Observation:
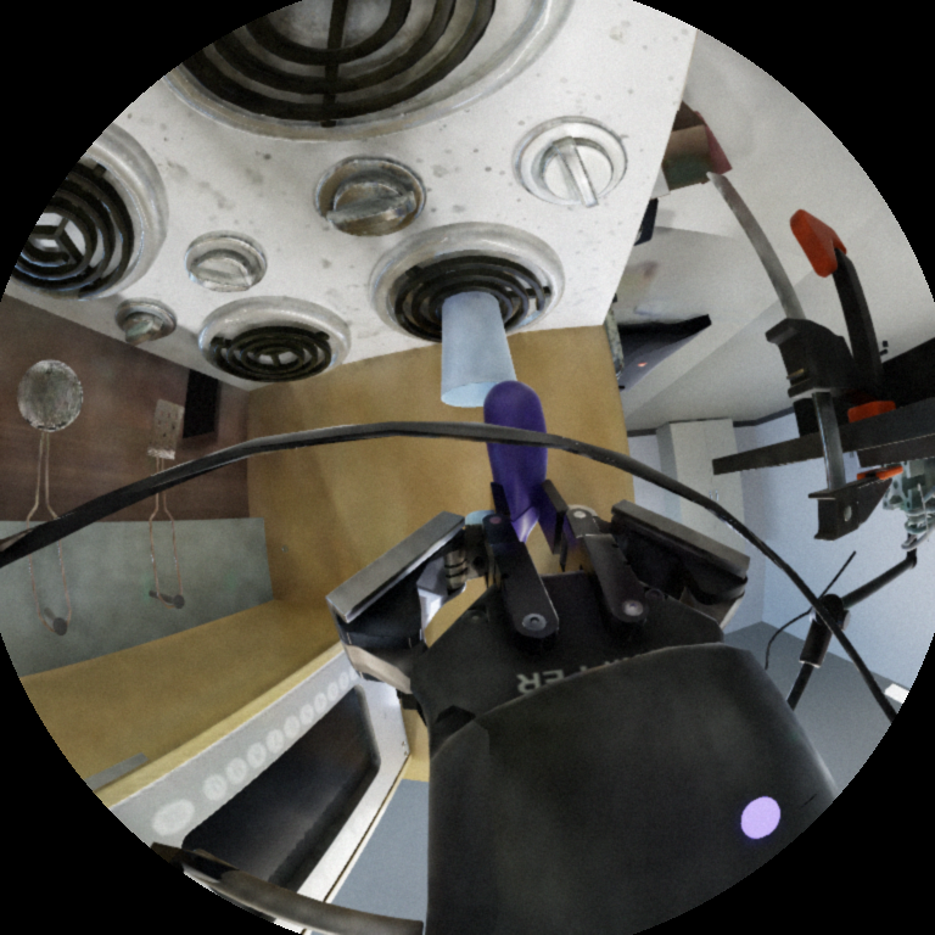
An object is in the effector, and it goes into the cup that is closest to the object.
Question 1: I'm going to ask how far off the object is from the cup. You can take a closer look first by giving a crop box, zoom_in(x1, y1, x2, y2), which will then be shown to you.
zoom_in(330, 300, 700, 670)
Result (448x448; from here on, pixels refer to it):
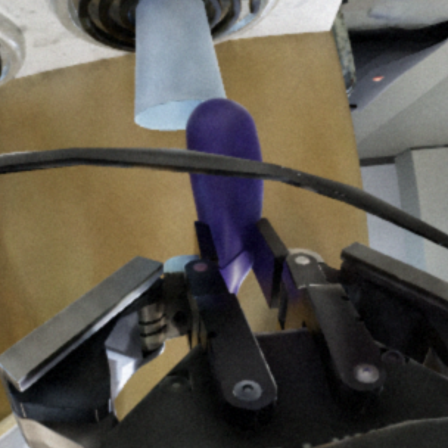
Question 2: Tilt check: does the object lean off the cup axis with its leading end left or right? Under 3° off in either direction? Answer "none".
none
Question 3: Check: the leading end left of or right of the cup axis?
right
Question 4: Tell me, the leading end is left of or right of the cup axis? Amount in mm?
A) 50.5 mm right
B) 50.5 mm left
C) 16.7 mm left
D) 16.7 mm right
D
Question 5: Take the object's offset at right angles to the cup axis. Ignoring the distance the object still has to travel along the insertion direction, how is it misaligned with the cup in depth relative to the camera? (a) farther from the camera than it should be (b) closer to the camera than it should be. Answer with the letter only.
b
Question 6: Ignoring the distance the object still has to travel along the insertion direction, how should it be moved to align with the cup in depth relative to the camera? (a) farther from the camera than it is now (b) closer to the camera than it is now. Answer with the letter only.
a
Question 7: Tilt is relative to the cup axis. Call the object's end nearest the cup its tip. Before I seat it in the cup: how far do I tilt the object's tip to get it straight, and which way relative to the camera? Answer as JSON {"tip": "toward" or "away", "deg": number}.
{"tip": "away", "deg": 4.6}
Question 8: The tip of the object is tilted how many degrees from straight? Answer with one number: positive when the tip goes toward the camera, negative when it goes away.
+4.6°
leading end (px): (216, 98)
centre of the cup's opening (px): (182, 116)
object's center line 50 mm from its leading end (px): (229, 215)
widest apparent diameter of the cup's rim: 91 px
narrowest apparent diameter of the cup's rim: 27 px
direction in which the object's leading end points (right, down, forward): [-0.10, -0.99, 0.02]
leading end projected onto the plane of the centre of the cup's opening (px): (214, 89)
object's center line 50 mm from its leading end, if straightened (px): (229, 215)
